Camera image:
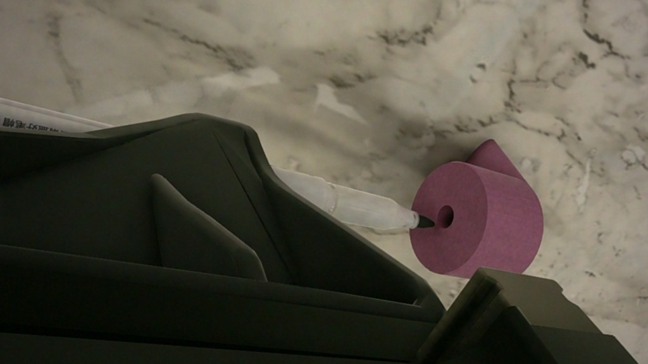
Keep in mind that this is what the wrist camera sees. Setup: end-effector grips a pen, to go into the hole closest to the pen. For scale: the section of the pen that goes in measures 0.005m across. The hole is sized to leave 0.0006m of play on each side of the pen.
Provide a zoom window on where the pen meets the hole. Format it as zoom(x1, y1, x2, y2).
zoom(330, 120, 490, 280)
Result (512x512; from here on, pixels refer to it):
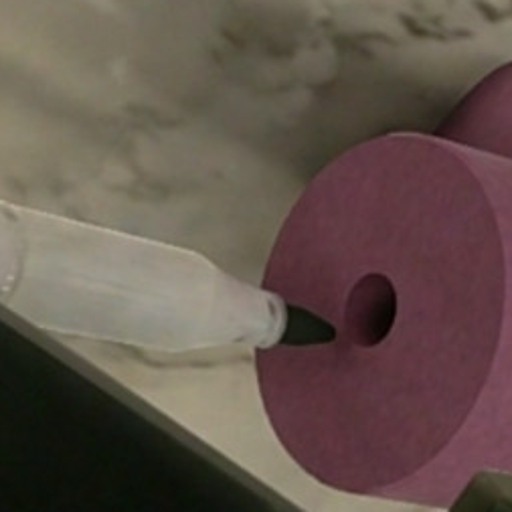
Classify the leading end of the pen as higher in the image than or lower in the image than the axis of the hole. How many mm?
2.6 mm lower
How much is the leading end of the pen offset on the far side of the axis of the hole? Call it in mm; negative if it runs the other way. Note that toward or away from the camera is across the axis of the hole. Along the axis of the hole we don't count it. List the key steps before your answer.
Leading end at (333, 334), hole at (370, 310)
Gap along the axis ≈ 0.5 mm
Pushed straight in, it lands at (337, 335)
Its miss has a component of 26.0 px to the far side
Scale that way ≈ 8.18 px/mm
Offset = 26.0 / 8.18 = 3.2 mm
Answer: 3.2
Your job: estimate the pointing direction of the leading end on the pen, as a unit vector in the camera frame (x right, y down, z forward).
[0.84, 0.20, 0.50]
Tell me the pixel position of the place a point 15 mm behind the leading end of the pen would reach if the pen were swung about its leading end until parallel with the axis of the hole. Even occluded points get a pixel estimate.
(190, 303)
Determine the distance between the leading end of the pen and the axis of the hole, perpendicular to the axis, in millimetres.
4.1
